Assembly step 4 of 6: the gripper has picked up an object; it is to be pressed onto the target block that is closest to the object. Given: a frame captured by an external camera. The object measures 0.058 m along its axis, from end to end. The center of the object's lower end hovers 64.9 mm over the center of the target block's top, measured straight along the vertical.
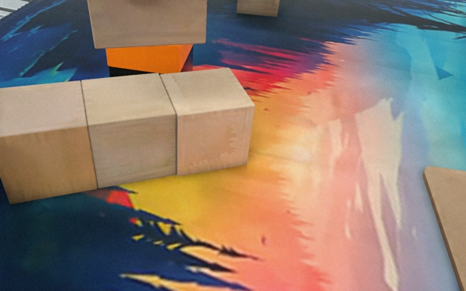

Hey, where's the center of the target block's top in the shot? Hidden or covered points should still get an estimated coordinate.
(126, 96)

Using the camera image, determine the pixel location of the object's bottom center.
(147, 23)

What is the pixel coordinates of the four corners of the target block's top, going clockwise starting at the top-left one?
(80, 79), (158, 72), (176, 113), (87, 125)

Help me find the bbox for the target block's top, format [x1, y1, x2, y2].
[80, 72, 176, 125]

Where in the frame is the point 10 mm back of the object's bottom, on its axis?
(145, 6)

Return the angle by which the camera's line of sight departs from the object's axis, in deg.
66

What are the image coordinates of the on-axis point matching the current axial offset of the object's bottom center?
(118, 7)

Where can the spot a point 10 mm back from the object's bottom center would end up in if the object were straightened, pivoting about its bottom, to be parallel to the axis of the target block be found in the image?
(146, 6)

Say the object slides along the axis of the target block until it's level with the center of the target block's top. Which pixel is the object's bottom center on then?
(151, 114)

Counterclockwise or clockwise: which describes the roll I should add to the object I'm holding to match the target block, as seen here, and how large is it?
Counterclockwise, 6°.

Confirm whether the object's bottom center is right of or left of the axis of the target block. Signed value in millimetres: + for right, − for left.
16.0

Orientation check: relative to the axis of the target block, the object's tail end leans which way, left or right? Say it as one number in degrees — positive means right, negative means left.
-1

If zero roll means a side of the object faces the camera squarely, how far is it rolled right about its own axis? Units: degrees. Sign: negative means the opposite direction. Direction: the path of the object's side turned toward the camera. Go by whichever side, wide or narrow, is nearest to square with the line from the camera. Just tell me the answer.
4

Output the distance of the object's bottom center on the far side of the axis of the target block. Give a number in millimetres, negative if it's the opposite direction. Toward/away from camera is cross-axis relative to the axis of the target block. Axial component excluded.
-24.9

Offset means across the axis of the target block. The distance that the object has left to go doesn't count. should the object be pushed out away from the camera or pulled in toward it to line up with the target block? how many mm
pushed out away from the camera, 24.9 mm

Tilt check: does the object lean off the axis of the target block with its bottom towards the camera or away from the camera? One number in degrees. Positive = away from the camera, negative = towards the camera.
1
